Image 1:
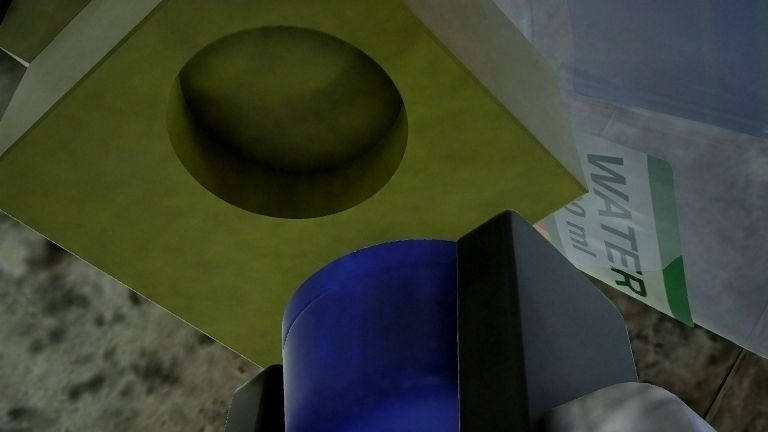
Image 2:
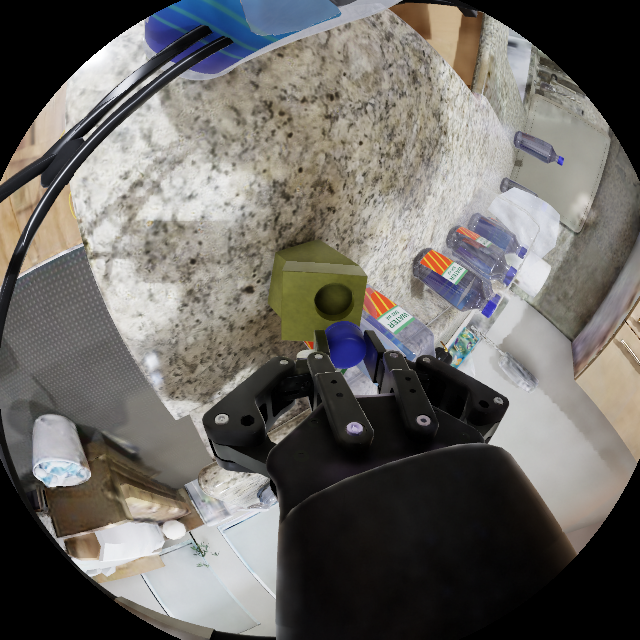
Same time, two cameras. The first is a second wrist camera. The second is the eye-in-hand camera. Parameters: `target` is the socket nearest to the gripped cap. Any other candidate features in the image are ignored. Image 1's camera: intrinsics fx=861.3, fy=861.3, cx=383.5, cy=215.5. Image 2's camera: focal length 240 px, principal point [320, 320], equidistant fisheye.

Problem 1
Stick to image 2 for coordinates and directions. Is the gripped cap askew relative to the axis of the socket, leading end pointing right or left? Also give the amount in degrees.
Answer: 0°

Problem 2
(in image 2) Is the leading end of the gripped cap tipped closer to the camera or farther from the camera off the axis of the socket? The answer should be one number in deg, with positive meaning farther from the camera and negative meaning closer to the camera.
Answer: -5

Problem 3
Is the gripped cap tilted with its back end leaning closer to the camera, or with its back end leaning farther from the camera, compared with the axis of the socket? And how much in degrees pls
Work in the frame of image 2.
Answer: farther, 5°

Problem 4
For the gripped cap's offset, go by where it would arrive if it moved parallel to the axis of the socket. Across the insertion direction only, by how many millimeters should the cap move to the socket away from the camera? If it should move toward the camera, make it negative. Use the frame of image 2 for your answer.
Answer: -18.3 mm

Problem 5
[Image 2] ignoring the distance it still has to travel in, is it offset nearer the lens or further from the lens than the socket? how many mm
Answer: further from the lens, 18.3 mm

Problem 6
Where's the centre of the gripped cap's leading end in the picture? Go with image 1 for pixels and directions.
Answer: [409, 323]

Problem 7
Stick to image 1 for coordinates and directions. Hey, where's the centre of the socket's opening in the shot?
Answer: [288, 131]

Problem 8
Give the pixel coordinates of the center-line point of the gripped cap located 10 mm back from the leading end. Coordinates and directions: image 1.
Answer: [419, 393]

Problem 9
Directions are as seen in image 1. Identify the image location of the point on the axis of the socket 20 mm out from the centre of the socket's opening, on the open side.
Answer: [277, 234]

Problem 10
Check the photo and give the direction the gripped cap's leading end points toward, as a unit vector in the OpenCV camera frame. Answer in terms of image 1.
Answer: [-0.09, -0.71, 0.70]

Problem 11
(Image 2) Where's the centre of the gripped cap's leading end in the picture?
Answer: [342, 338]

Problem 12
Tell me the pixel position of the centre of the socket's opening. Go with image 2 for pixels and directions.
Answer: [334, 302]

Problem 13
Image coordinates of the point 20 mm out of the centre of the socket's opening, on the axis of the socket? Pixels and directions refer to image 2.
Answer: [336, 313]

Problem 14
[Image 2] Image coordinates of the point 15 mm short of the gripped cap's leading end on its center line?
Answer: [345, 351]

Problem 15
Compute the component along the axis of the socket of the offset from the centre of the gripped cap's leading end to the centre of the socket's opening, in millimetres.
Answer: 26.1 mm

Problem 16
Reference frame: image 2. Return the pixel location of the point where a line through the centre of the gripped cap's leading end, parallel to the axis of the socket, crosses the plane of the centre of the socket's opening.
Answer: [338, 322]

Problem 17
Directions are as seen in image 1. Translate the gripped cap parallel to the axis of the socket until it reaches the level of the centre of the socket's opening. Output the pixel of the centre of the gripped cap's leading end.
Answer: [402, 182]

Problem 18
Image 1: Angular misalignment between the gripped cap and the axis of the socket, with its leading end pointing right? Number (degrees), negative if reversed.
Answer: -4

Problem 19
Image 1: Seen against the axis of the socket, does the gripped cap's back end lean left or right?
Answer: right
